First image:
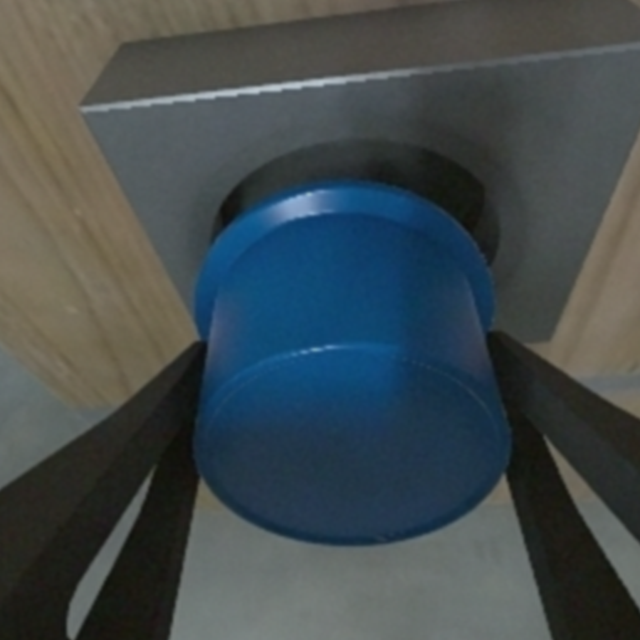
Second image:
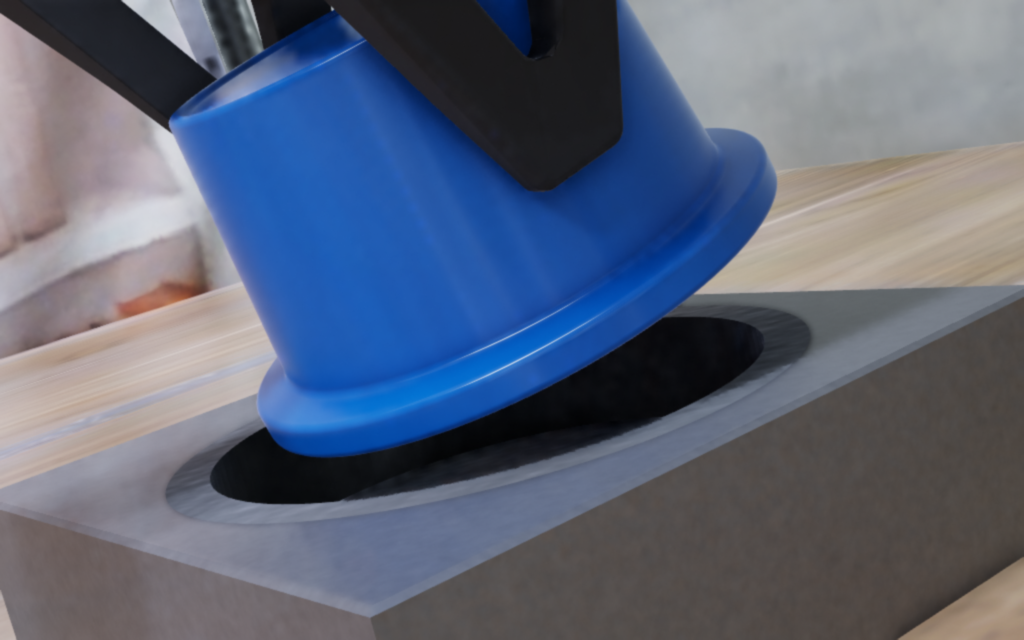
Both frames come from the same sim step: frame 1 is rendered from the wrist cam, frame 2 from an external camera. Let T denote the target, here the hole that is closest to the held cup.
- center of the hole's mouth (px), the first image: (353, 256)
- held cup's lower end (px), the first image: (341, 311)
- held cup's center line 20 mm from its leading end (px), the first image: (344, 364)
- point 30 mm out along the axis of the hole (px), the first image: (360, 348)
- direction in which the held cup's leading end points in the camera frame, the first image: [0.02, -0.48, 0.88]
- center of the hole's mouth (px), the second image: (486, 399)
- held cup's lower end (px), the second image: (518, 295)
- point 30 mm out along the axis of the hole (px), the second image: (435, 201)
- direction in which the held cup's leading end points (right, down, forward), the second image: [0.45, 0.84, 0.30]
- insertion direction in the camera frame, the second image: [0.24, 0.96, 0.17]
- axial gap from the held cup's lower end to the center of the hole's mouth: 13.7 mm
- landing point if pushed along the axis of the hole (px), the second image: (540, 384)
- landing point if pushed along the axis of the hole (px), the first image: (340, 273)

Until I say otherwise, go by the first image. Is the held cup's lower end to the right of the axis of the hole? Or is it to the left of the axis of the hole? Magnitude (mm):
4.2 mm left

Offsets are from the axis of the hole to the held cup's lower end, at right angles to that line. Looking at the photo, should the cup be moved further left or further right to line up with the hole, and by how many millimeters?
Further right, 4.2 mm

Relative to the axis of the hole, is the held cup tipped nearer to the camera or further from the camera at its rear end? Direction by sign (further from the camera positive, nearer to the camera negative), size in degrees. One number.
-16

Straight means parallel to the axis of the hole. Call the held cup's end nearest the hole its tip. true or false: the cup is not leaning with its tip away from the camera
false

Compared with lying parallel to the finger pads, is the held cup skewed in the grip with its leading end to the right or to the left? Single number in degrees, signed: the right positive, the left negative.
0

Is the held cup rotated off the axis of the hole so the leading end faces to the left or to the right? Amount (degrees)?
1° left

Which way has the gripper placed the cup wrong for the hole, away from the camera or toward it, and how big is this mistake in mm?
Away from the camera, 7.2 mm.

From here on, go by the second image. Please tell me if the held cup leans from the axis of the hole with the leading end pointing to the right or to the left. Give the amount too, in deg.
14° right

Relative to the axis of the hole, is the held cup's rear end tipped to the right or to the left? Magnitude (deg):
14° left
